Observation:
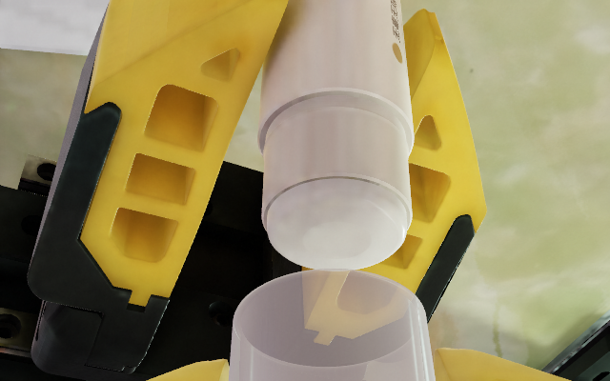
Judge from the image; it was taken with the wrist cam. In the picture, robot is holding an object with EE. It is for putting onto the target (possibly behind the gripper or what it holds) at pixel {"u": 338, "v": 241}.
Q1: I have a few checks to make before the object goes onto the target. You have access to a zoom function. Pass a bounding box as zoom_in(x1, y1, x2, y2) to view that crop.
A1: zoom_in(200, 71, 510, 381)
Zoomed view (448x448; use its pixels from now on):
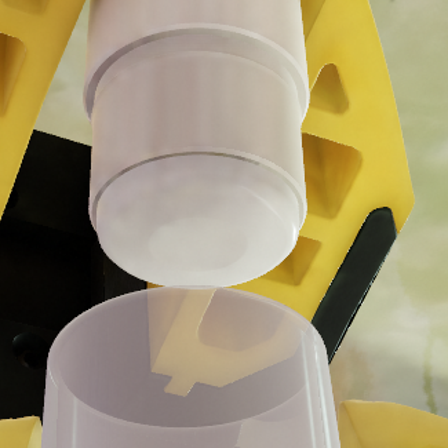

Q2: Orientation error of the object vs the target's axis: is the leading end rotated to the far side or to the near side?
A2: far side

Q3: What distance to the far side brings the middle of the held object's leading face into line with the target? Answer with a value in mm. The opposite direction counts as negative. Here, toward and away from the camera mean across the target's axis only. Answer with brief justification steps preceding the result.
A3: Leading end at [186, 364], target at [199, 245]
Gap along the axis ≈ 14.1 mm
Pushed straight on, it lands at [183, 235]
Its miss has a component of 10.7 px to the near side
Scale that way ≈ 5.5 px/mm
Offset = 10.7 / 5.5 = 1.9 mm
Answer: 1.9

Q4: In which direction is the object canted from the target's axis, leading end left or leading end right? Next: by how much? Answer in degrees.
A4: 0 deg

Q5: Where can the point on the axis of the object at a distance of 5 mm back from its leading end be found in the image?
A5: [188, 413]

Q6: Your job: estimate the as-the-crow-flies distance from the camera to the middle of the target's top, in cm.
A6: 10.8 cm

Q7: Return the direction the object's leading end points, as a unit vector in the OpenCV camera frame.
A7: [-0.01, -0.75, 0.66]

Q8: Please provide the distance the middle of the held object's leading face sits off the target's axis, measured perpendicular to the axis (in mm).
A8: 2.5
